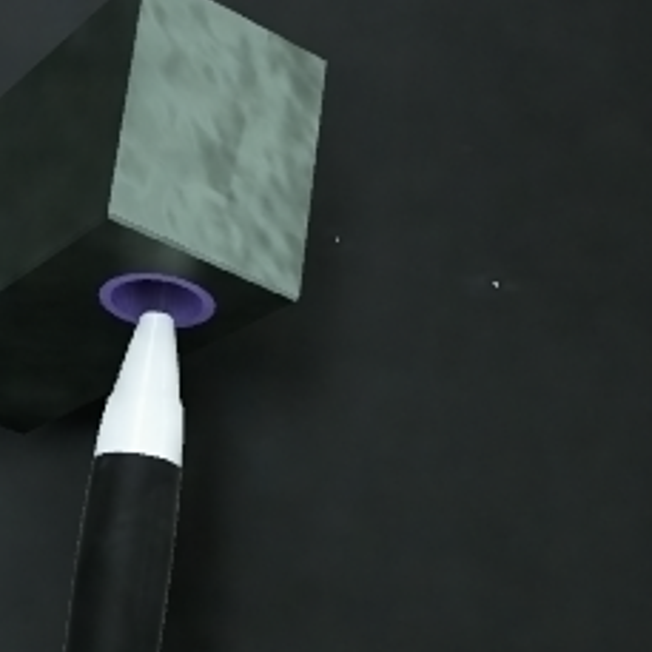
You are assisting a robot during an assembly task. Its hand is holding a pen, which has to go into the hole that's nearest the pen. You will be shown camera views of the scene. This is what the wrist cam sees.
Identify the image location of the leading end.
(157, 317)

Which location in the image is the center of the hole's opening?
(156, 301)

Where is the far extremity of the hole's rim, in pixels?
(153, 322)

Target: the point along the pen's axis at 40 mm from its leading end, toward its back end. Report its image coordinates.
(112, 641)

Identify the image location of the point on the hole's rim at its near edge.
(159, 280)

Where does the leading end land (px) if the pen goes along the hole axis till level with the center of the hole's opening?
(160, 293)

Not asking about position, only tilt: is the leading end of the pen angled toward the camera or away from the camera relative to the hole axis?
Toward

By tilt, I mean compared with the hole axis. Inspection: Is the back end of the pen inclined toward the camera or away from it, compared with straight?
The back end is inclined 5° away from the camera.

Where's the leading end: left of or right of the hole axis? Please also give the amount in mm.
0 mm
